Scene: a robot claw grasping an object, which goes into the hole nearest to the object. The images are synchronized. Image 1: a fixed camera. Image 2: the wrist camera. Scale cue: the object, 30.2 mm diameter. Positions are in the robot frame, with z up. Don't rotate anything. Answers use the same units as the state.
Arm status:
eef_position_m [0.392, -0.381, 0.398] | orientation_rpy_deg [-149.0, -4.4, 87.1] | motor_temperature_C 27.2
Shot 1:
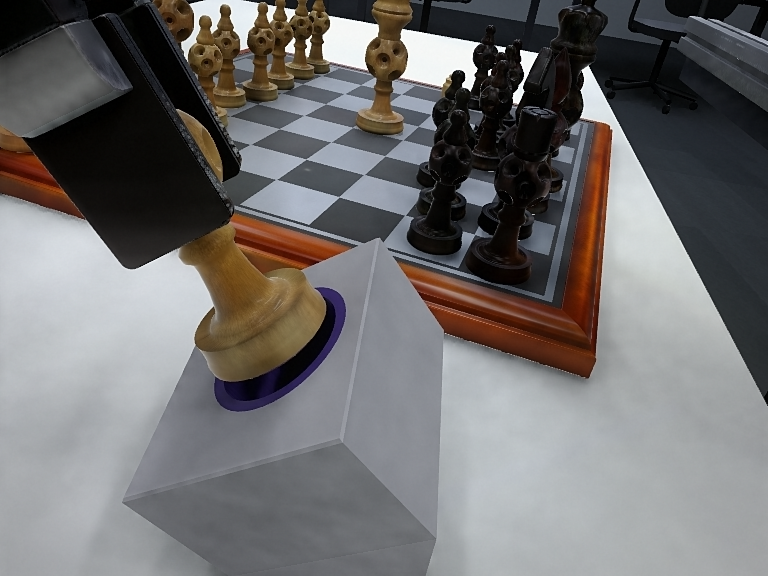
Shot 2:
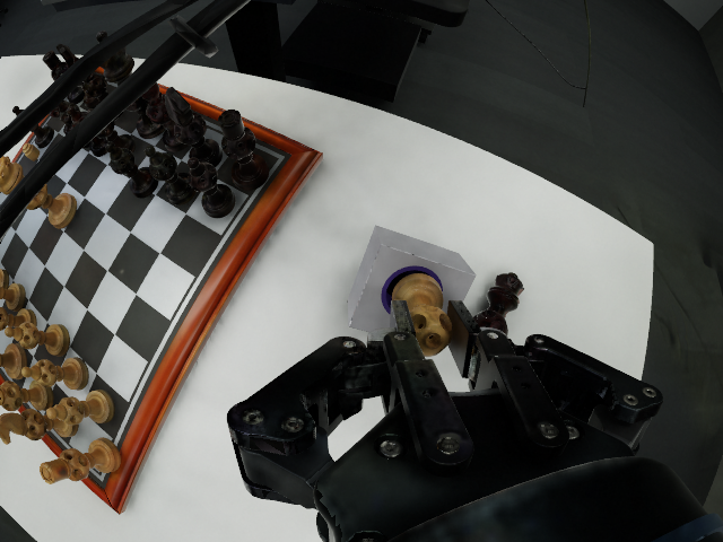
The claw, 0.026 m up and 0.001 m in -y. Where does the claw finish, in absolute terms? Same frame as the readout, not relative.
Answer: [0.392, -0.382, 0.424]
